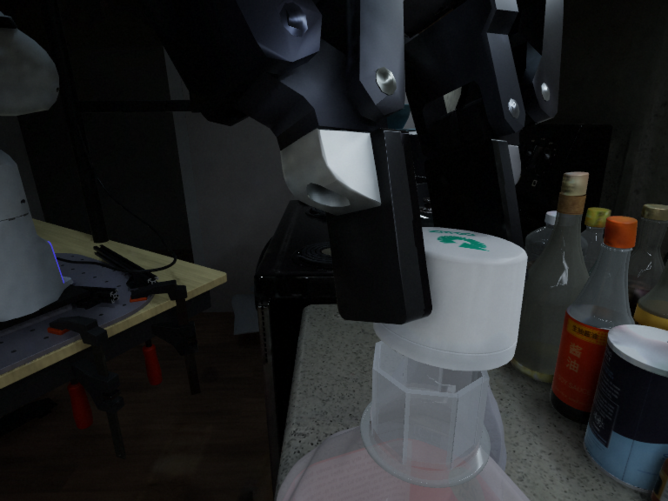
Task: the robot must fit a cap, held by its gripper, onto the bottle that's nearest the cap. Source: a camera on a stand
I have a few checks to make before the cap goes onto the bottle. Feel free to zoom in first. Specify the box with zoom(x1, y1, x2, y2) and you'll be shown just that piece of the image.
zoom(220, 200, 490, 470)
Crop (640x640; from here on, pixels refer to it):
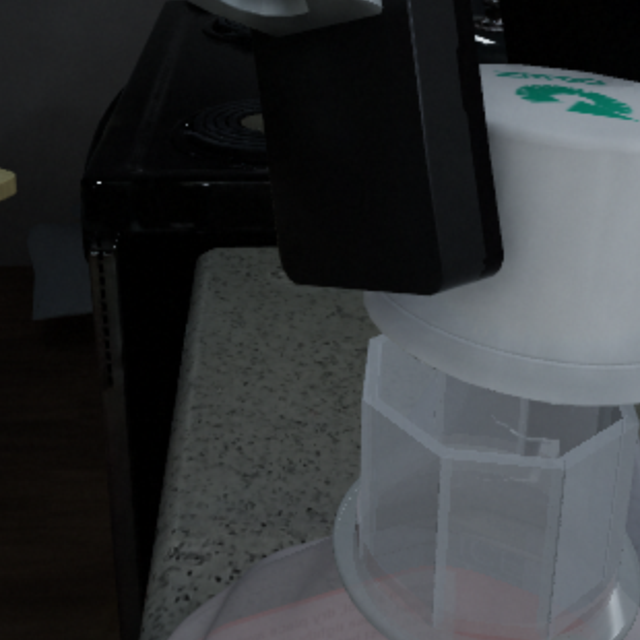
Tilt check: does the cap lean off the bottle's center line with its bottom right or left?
left
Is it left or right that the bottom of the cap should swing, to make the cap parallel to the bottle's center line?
right
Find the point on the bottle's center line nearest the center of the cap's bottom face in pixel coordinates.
(498, 330)
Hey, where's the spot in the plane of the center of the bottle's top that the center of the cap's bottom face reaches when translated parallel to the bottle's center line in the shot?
(519, 364)
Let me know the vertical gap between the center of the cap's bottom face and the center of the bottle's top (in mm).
5.6
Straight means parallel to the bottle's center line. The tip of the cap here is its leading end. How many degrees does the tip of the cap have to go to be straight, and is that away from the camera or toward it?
5°, away from the camera
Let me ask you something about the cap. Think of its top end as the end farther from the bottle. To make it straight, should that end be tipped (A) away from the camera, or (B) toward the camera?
B
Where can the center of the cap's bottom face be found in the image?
(523, 317)
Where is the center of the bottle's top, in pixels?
(494, 378)
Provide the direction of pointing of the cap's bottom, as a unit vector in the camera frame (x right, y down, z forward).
[-0.07, 0.96, 0.27]
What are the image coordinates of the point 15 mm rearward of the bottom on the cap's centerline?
(544, 178)
